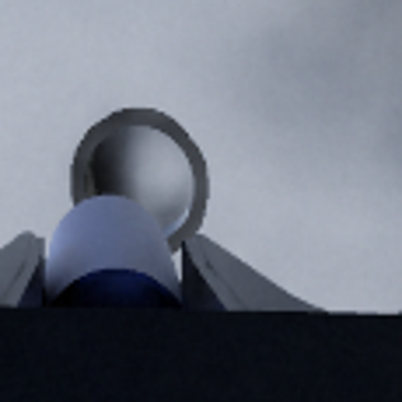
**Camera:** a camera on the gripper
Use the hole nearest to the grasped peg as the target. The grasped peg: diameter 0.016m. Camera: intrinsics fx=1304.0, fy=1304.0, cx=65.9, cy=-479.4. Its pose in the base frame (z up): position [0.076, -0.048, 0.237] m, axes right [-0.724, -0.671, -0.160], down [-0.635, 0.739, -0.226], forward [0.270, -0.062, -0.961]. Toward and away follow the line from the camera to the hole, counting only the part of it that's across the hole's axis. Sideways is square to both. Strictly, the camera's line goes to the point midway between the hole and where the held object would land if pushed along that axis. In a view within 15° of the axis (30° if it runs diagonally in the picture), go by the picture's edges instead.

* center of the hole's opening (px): (139, 184)
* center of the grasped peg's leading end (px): (108, 263)
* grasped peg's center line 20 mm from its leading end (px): (111, 297)
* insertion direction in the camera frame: [0.16, 0.23, 0.96]
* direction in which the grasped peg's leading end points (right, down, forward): [0.01, 0.34, 0.94]
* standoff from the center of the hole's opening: 36.2 mm
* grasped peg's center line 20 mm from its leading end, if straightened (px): (86, 319)
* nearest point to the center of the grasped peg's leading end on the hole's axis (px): (109, 258)
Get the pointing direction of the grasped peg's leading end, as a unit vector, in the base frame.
[0.03, 0.18, -0.98]
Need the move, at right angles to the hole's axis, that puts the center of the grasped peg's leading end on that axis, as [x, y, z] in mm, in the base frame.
[0.4, -0.5, 0.0]
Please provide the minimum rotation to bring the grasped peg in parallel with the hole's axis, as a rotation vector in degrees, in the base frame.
[-11, 2, 0]
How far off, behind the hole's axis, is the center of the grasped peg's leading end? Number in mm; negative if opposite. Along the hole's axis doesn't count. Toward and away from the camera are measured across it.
0.6
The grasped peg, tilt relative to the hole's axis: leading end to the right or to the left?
left
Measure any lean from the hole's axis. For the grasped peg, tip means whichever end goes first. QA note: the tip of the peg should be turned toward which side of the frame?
Right
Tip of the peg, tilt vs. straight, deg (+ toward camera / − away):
-9°
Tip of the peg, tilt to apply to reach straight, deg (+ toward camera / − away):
9°
